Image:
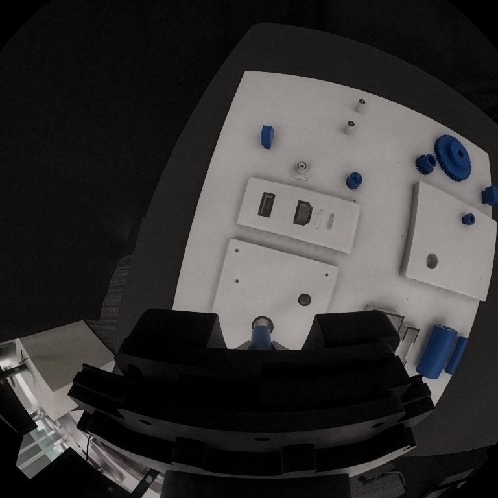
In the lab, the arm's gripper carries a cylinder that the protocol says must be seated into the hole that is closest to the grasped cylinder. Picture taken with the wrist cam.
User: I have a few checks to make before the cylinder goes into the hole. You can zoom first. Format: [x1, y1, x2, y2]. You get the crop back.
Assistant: [190, 280, 290, 380]
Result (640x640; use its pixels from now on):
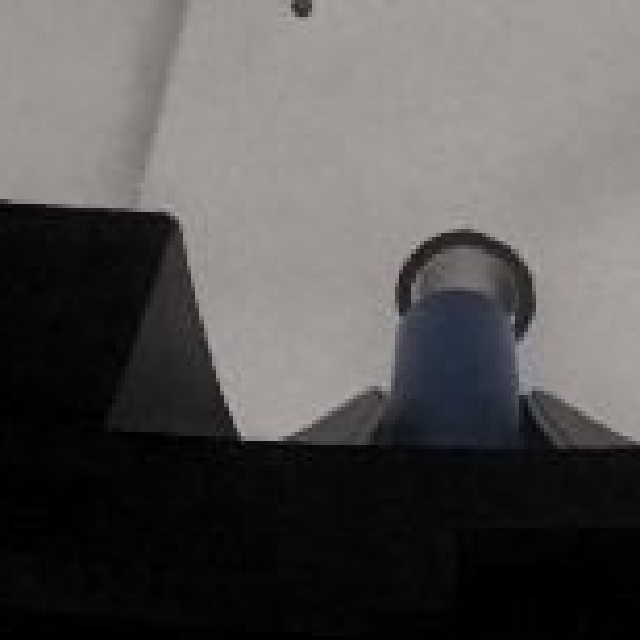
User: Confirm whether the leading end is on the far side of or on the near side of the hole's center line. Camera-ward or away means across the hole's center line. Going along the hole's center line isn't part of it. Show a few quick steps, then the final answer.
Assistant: Leading end at x=455, y=341, hole at x=465, y=298
Gap along the axis ≈ 29.1 mm
Pushed straight in, it lands at x=477, y=277
Its miss has a component of 23.3 px to the near side
Scale that way ≈ 6.0 px/mm
Offset = 23.3 / 6.0 = 3.9 mm
Final answer: Near side
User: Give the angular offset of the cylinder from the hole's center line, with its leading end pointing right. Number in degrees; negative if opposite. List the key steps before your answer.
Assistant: Leading end at x=455, y=341
30 mm back along its center line: x=455, y=435
If it were straight, that would be at x=423, y=429
The difference has a component of 31.7 px right
At about 8.66 px/mm, that's 31.7 / 8.66 = 3.7 mm
Its rear end leans asin(3.7 / 30) = 7° that way, so its leading end points left
Final answer: -7
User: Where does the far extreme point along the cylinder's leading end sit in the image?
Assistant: x=436, y=392
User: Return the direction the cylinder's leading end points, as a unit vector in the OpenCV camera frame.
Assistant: [0.05, 0.01, 1.00]
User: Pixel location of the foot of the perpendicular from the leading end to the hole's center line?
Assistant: x=441, y=364
